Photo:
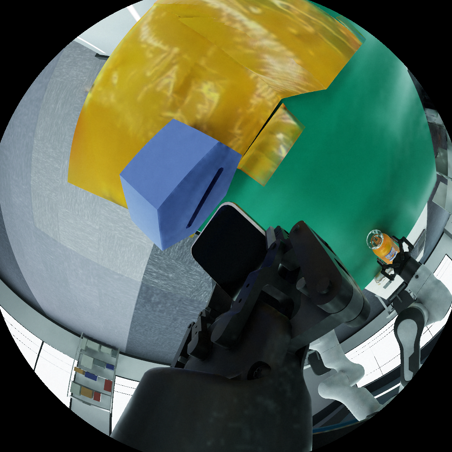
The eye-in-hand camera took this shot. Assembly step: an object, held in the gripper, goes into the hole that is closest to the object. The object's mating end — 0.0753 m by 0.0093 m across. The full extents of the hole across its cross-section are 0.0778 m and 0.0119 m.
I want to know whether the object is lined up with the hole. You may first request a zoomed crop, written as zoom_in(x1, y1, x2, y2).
zoom_in(130, 130, 310, 310)
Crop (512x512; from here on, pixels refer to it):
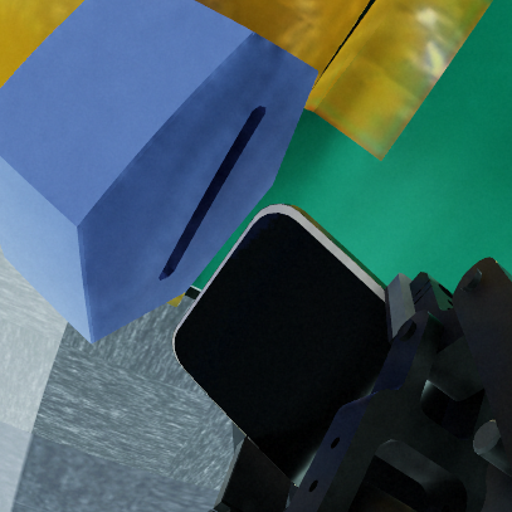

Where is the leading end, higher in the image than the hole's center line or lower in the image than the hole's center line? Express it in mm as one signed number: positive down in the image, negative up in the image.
+19.7

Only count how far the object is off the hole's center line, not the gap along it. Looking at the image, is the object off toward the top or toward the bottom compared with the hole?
It's off toward the bottom of the image.

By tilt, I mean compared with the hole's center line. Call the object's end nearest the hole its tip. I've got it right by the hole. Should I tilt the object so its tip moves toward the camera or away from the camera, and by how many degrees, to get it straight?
Tip toward the camera, 6°

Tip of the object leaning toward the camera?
No

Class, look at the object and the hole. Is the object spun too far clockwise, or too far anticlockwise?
clockwise

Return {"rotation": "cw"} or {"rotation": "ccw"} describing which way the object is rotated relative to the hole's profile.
{"rotation": "cw"}

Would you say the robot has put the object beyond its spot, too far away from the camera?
No

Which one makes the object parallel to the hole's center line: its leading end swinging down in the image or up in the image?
Down

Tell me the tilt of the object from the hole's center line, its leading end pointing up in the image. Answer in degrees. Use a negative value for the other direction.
+7
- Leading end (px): (216, 273)
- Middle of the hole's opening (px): (208, 198)
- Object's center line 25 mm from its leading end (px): (265, 323)
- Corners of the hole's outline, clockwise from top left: (255, 105), (268, 108), (172, 275), (156, 282)
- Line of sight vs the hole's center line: 70°
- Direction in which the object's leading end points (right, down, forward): [-0.69, -0.68, 0.24]
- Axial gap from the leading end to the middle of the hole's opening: 20.2 mm
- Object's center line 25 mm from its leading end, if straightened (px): (272, 317)
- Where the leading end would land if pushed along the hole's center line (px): (174, 239)
